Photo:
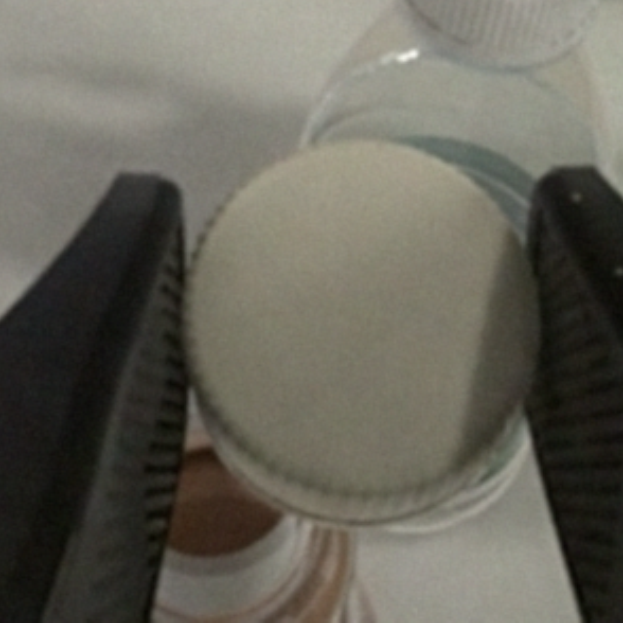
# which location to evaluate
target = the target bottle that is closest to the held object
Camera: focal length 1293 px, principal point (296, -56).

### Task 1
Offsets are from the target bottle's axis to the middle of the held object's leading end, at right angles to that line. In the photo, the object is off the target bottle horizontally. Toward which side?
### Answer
The right side
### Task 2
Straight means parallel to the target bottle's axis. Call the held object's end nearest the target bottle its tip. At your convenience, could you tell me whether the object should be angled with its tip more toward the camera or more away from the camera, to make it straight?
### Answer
Toward
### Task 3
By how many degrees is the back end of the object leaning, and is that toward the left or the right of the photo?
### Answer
2°, toward the left.
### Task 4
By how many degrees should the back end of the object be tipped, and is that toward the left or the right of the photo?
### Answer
2°, toward the right.
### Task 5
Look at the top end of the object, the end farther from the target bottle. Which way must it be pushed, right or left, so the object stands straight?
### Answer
Right
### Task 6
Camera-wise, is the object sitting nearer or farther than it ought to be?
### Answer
nearer
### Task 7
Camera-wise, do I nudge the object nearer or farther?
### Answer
farther
